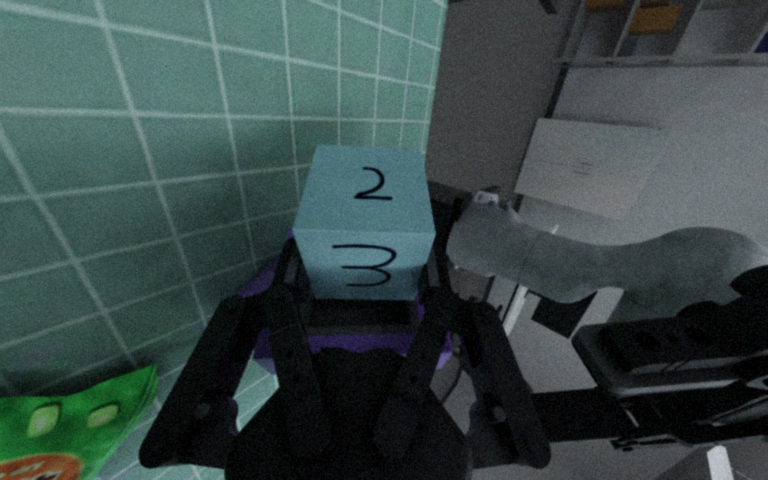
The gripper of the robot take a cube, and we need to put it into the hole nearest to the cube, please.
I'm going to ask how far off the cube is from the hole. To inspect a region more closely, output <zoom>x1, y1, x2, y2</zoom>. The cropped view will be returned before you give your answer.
<zoom>240, 140, 470, 370</zoom>
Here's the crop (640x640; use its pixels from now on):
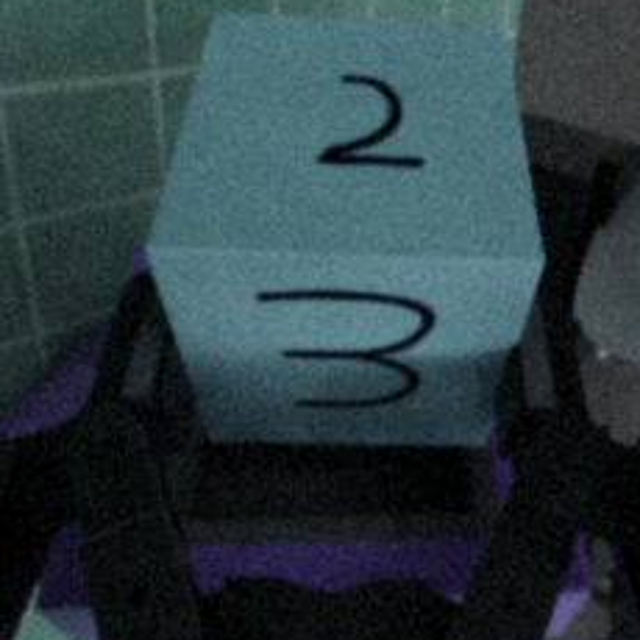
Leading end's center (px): (353, 323)
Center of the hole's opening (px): (330, 378)
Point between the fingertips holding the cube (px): (350, 282)
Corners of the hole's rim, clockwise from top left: (216, 273), (449, 271), (476, 512), (174, 520)
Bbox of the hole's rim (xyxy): [174, 271, 476, 520]
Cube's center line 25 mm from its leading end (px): (353, 263)
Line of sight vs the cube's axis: 35°
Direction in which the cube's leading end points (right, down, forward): [-0.05, 0.62, 0.78]
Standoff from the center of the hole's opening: 4.9 mm
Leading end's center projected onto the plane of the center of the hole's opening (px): (354, 333)
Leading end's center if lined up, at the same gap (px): (329, 368)
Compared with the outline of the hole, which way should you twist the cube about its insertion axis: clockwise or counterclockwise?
Twist it counterclockwise.
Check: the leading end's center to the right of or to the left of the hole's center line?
Right
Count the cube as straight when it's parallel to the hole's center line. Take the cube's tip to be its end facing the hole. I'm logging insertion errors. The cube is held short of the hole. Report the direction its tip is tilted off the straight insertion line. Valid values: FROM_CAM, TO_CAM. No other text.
FROM_CAM
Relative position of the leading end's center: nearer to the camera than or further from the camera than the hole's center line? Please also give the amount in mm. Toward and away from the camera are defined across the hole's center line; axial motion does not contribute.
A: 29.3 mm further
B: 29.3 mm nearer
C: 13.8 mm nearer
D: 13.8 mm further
D
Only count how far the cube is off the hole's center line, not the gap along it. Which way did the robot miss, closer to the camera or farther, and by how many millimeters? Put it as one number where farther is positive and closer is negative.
+13.8 mm
